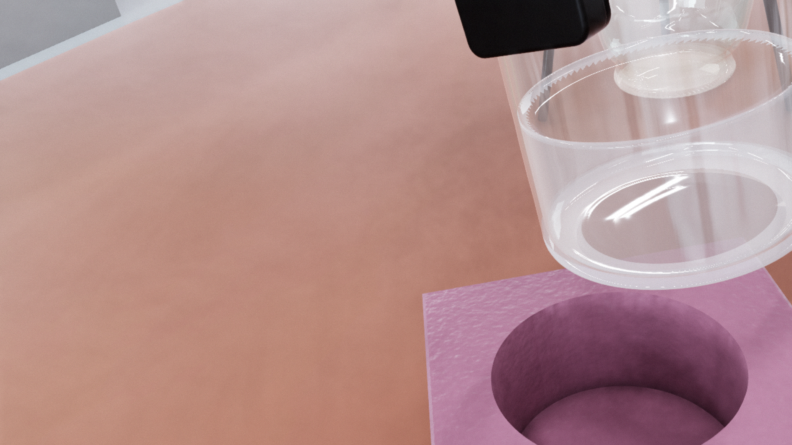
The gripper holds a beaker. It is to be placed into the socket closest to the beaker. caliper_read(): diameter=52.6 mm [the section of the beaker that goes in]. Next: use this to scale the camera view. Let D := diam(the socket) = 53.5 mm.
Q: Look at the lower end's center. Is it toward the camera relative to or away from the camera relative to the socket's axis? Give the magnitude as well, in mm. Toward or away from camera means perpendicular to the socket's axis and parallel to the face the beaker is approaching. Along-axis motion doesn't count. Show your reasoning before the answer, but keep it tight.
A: Lower end at (676, 219), socket at (613, 367)
Gap along the axis ≈ 32.0 mm
Pushed straight in, it lands at (681, 342)
Its miss has a component of 24.2 px away from the camera
Scale that way ≈ 3.1 px/mm
Offset = 24.2 / 3.1 = 7.8 mm
Answer: away, 7.8 mm
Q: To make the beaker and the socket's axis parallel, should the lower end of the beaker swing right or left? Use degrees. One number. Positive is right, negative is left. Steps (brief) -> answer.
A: Lower end at (676, 219)
30 mm back along its center line: (653, 80)
If it were straight, that would be at (670, 80)
The difference has a component of 17.3 px left
At about 5.8 px/mm, that's 17.3 / 5.8 = 3.0 mm
Its top leans asin(3.0 / 30) = 6° that way, so its lower end points right
Answer: -6
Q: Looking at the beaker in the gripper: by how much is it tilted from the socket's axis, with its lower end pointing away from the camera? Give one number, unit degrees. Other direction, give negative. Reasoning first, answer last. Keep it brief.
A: If it were straight, the beaker would be seen about 57° from end-on
It's seen about 60° from end-on
Its top leans 60 - 57 = 3° away from the camera, so its lower end points toward the camera
Answer: -3
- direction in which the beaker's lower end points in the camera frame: [0.29, 0.86, 0.43]
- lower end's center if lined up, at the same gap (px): (601, 246)
